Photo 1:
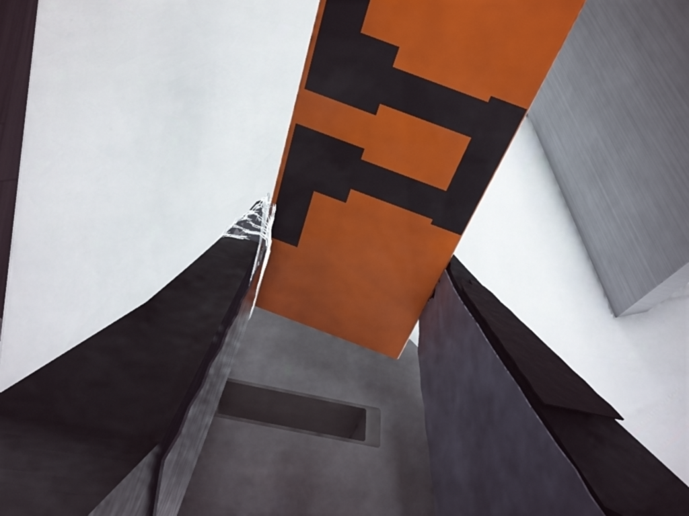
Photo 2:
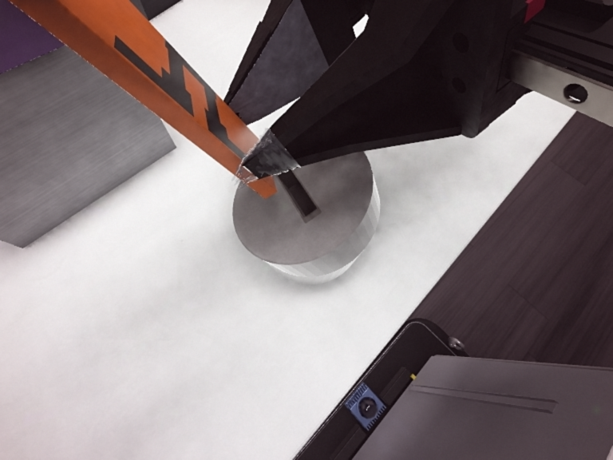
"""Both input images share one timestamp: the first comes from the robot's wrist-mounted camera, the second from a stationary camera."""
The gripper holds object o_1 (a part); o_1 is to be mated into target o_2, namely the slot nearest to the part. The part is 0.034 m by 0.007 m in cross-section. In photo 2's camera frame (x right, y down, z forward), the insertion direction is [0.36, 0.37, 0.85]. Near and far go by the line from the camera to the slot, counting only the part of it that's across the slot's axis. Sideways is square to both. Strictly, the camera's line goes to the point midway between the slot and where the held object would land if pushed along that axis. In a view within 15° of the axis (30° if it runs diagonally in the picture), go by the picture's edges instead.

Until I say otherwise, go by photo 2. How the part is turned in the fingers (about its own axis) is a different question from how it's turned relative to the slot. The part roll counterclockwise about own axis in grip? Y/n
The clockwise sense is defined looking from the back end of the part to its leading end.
no
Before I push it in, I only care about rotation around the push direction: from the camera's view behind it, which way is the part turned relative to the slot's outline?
Clockwise
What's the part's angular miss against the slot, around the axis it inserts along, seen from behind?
11 degrees clockwise
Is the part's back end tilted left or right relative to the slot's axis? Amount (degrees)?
left, 4°
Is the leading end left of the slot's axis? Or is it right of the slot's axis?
left
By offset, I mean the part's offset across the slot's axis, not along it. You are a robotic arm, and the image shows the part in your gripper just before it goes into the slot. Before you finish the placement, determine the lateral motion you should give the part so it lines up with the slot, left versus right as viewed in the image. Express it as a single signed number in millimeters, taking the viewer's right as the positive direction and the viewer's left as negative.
+5.7 mm
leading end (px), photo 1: (325, 321)
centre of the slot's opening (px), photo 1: (294, 410)
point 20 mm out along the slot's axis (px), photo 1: (312, 363)
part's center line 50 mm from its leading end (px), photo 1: (405, 110)
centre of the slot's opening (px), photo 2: (296, 191)
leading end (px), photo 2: (263, 169)
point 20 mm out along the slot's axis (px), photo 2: (280, 171)
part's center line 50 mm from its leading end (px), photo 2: (179, 91)
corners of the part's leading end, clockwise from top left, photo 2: (251, 149), (262, 141), (277, 192), (265, 199)
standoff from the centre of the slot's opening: 27.6 mm
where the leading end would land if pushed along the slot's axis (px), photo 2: (287, 196)
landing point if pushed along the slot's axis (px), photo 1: (299, 390)
